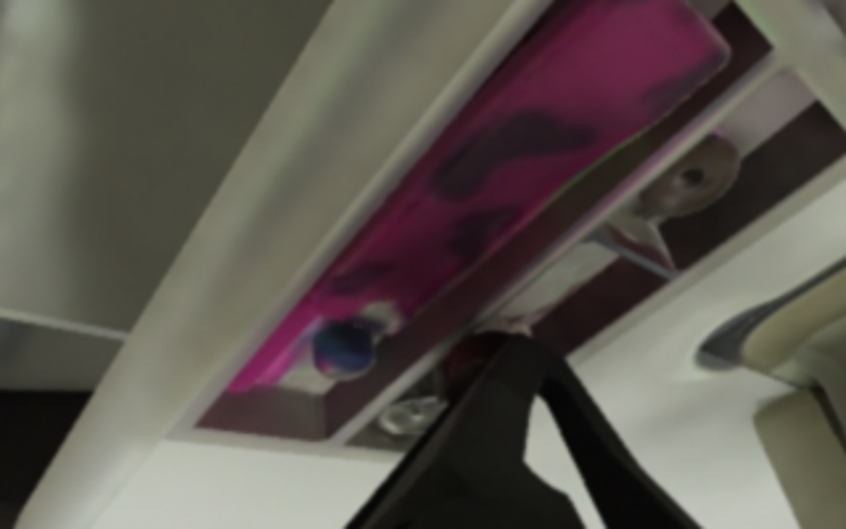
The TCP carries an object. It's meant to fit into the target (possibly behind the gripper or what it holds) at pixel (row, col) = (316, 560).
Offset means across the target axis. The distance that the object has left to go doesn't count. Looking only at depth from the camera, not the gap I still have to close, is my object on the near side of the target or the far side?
It's on the far side.

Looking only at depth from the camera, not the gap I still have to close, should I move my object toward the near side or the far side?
Toward the near side.

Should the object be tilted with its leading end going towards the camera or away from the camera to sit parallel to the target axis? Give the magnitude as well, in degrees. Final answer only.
12.3 degrees towards

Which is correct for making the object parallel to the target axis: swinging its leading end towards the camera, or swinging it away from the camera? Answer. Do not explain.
Towards
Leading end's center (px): [487, 362]
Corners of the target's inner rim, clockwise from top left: [452, 351], [586, 236], [672, 280], [541, 374]
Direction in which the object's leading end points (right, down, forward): [-0.21, -0.66, 0.72]
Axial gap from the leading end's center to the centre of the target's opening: 4.0 mm
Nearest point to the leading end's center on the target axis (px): [564, 330]
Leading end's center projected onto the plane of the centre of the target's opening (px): [484, 348]
